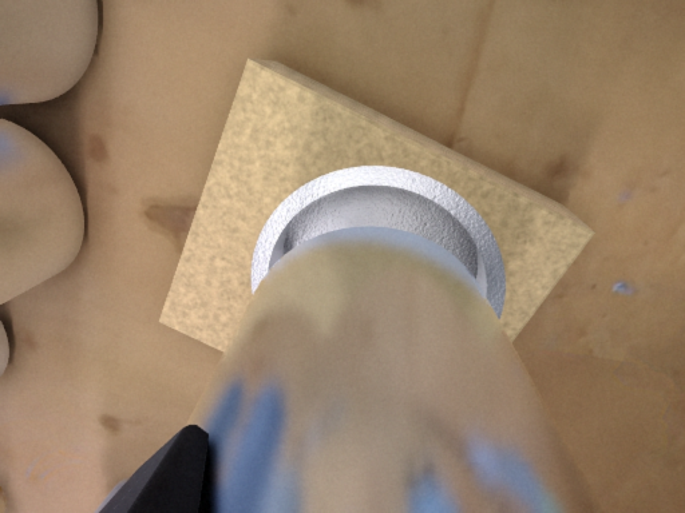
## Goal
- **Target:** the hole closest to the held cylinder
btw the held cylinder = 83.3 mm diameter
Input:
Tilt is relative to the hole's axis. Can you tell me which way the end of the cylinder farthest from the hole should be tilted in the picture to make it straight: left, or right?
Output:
Left
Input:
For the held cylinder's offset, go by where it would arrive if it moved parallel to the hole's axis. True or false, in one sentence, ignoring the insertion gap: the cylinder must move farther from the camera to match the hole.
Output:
False, it must not move farther from the camera.
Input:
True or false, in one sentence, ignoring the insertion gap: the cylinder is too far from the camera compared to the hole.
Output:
True, it is too far from the camera.
